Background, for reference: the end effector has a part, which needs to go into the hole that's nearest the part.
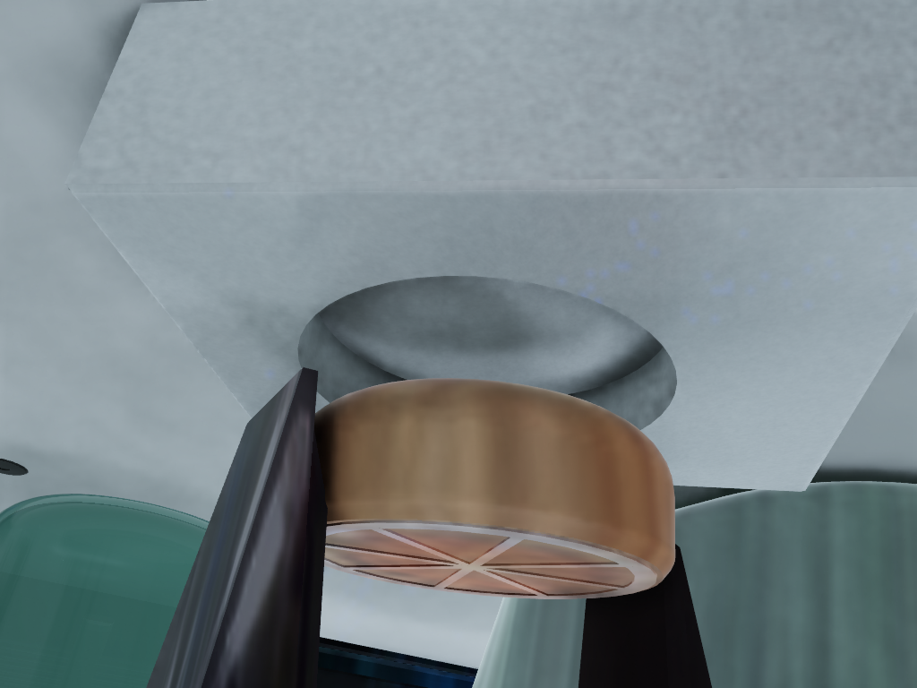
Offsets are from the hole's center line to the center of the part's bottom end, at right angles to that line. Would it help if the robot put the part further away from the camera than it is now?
Yes
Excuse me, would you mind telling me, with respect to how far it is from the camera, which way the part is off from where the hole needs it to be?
Too near the camera
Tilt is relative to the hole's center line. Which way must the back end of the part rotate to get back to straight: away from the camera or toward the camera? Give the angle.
Toward the camera, 5°
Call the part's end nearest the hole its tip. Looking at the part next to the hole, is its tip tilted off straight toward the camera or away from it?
Its tip is tilted off toward the camera.
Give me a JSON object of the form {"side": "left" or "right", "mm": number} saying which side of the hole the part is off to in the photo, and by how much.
{"side": "right", "mm": 0.7}
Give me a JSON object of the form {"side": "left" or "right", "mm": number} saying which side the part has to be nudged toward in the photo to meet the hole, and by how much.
{"side": "left", "mm": 0.7}
